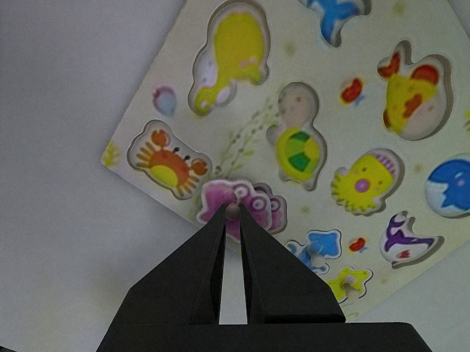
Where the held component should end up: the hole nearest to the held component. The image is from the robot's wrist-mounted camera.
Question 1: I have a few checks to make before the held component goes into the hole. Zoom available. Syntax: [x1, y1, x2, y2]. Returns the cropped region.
[110, 80, 300, 270]
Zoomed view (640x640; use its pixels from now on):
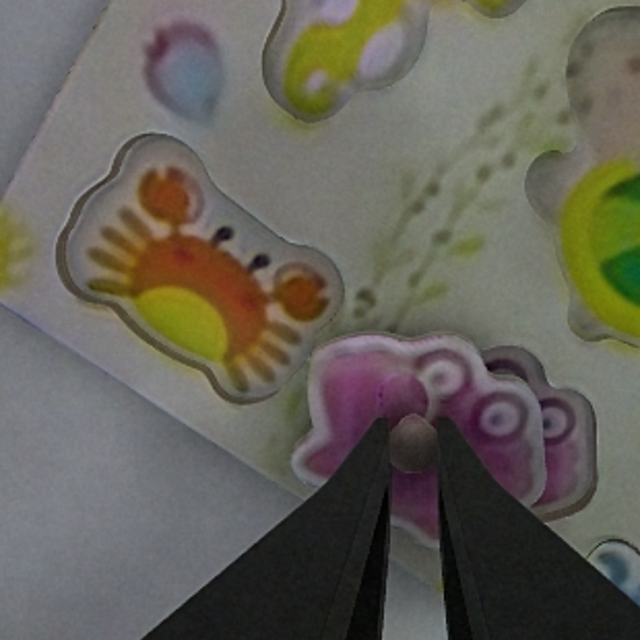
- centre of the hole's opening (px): (482, 444)
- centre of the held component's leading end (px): (421, 433)
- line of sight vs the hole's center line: 32 deg
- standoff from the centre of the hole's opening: 3.4 mm
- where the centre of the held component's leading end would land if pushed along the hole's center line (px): (421, 426)
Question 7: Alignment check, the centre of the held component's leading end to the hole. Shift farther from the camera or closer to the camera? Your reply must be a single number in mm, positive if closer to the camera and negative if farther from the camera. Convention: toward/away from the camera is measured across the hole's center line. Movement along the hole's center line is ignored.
-7.8
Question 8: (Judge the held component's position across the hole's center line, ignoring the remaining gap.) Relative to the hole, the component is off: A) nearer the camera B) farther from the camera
A
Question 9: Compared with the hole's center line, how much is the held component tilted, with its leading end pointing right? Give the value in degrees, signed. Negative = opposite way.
0
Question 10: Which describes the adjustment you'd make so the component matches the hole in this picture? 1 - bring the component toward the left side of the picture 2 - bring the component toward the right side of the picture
2
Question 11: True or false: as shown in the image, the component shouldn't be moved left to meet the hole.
True
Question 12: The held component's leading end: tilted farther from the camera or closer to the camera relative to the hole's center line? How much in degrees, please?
0 deg
